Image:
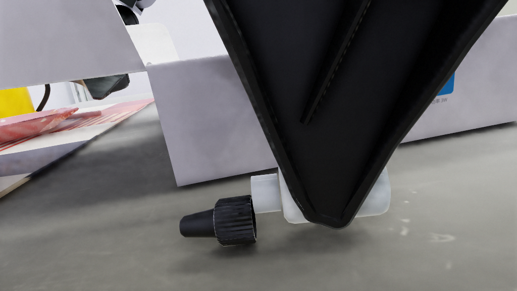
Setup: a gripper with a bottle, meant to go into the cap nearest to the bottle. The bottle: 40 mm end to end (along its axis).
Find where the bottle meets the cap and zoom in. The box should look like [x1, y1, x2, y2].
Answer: [190, 130, 340, 280]
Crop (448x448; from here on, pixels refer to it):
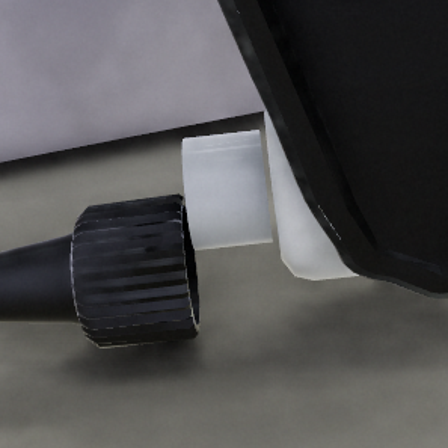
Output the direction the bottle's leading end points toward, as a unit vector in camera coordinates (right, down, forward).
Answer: [-0.99, 0.12, 0.05]
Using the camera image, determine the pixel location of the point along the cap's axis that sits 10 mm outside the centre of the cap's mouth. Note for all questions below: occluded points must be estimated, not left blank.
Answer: (282, 252)
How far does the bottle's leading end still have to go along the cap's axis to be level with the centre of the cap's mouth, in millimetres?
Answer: 1.0 mm
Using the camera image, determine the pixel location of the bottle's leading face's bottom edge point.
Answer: (195, 250)
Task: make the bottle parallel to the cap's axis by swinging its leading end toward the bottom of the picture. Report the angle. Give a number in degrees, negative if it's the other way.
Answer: 0.9
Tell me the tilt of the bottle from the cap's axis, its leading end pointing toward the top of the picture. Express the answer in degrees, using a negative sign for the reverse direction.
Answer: 0.9
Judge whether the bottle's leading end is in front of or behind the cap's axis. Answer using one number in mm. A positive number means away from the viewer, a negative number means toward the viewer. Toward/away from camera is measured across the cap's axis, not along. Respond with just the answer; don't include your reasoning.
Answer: -3.2
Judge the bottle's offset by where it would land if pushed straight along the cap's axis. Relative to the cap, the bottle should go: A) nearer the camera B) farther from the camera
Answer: B
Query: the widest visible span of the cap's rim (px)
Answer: 121 px
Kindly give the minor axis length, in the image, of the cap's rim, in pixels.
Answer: 10 px
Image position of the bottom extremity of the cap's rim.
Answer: (198, 325)
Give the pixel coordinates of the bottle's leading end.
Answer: (189, 193)
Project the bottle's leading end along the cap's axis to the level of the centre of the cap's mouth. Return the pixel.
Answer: (180, 195)
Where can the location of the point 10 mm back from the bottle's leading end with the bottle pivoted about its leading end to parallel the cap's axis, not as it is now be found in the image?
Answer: (282, 182)
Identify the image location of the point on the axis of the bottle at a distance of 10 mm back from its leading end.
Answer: (282, 183)
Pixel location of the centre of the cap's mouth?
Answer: (190, 263)
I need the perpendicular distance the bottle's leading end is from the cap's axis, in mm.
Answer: 8.0 mm
